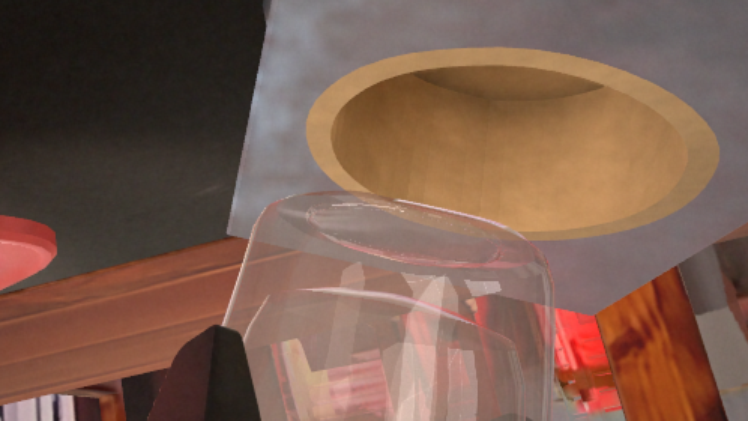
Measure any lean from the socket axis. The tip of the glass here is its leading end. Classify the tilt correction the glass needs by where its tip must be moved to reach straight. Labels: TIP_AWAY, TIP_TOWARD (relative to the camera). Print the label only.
TIP_AWAY

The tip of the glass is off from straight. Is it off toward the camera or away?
toward

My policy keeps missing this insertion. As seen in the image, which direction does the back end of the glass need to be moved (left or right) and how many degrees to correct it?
Right, 3 degrees

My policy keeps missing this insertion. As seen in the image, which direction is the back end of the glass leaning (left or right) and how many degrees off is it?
Left, 3 degrees

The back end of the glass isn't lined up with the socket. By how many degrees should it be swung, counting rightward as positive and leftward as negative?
+3°

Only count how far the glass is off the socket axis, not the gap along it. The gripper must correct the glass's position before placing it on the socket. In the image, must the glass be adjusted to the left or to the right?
To the right

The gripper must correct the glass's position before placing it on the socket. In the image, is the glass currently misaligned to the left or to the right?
To the left
